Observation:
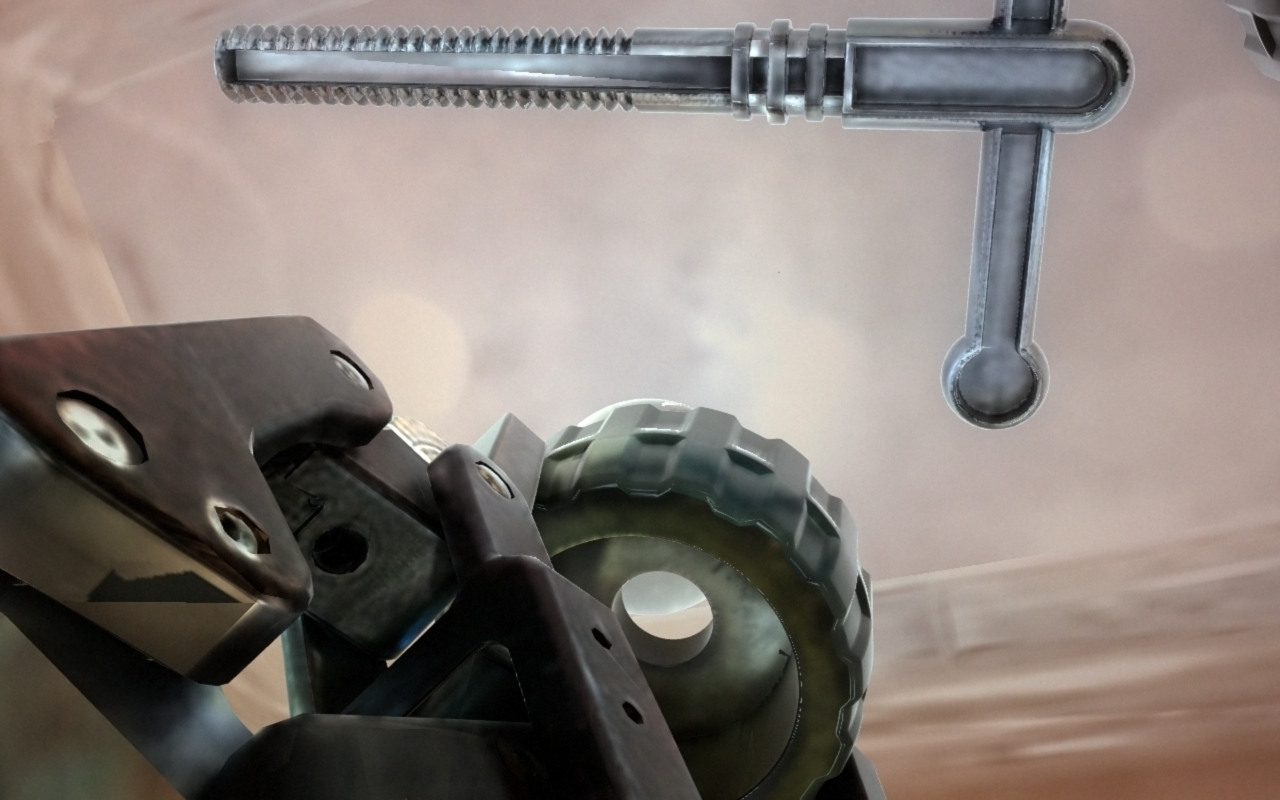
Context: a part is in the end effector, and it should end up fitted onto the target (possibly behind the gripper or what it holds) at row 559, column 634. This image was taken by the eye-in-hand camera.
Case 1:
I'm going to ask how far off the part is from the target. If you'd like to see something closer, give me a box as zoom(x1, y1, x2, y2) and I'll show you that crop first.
zoom(440, 220, 1020, 800)
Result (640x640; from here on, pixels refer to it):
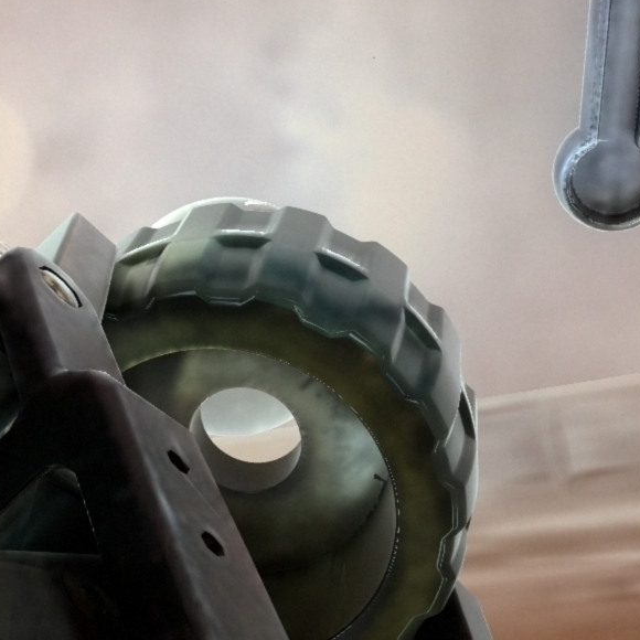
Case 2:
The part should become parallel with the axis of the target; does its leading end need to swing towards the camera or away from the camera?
Towards
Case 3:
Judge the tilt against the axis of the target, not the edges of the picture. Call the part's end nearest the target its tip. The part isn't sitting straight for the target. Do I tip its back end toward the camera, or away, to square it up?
Away
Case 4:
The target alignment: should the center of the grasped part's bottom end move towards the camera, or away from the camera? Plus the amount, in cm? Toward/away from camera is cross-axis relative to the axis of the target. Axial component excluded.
0.05 cm towards
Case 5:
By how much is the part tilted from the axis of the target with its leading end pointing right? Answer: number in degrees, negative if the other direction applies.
3
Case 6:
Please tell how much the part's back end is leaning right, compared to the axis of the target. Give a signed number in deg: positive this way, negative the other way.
-3
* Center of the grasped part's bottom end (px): [254, 410]
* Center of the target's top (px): [214, 374]
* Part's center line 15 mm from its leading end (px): [238, 457]
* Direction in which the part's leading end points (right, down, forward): [0.16, -0.26, 0.95]
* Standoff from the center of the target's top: 0.58 cm
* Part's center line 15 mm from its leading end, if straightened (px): [241, 471]
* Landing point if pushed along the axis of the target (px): [259, 389]
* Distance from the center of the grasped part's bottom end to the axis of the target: 0.68 cm
